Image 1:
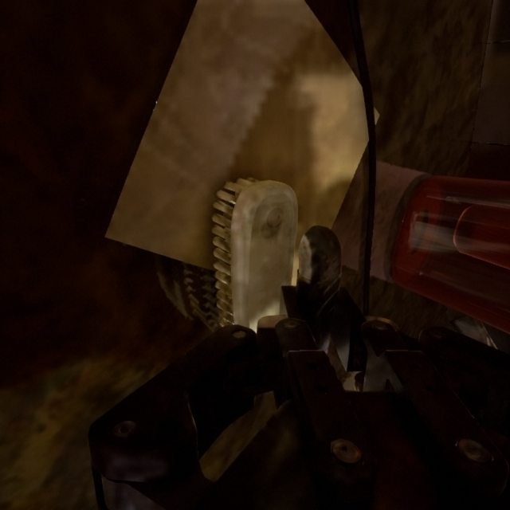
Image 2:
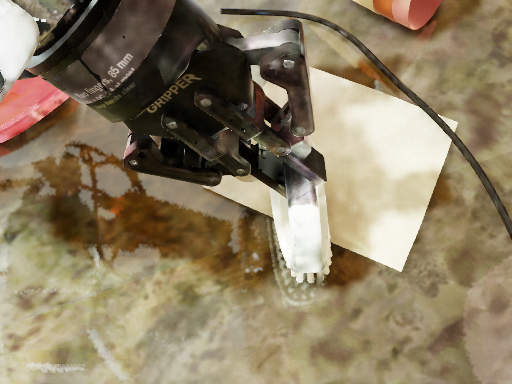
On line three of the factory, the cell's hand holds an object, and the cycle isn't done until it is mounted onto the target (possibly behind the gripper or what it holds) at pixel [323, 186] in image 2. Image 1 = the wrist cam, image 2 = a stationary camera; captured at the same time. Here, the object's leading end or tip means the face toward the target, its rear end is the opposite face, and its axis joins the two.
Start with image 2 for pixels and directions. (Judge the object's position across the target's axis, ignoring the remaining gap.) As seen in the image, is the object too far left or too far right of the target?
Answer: Too far left

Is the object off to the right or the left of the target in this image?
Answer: The left

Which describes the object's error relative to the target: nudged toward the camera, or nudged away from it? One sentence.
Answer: It's nudged toward the camera.

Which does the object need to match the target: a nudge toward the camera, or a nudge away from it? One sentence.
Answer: It needs a nudge away from the camera.
